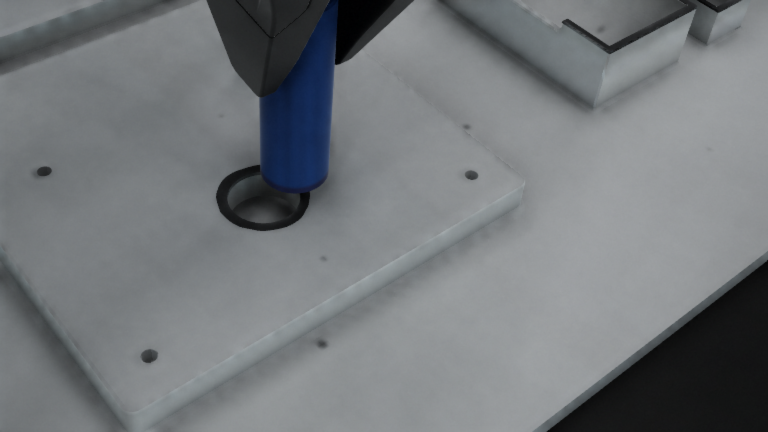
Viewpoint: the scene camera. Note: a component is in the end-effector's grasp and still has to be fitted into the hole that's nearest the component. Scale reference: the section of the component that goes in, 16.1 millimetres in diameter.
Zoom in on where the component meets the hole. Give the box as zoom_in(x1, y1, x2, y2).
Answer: zoom_in(170, 0, 390, 220)
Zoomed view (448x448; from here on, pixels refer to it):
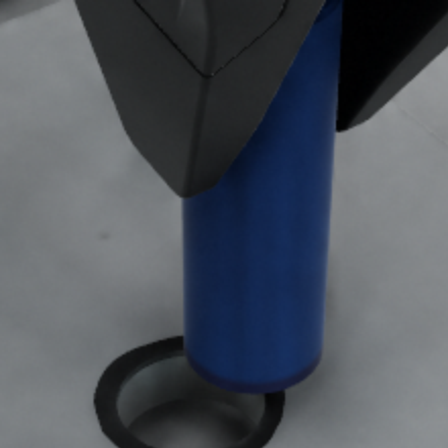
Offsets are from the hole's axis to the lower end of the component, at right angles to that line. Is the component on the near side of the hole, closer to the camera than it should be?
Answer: No
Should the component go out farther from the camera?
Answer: No
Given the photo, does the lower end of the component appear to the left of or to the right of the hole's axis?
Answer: Right
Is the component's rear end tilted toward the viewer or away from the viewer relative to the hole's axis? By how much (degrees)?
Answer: Toward, 0.6 degrees
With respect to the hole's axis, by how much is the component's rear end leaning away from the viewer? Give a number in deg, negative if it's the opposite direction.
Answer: -0.6
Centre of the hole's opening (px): (191, 400)
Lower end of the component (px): (253, 347)
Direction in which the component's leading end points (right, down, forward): [-0.08, 0.68, 0.72]
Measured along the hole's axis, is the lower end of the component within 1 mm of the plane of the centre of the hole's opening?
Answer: No
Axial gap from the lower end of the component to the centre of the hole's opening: 5 mm
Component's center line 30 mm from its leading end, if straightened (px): (255, 140)
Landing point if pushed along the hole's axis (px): (253, 380)
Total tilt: 0.8 degrees
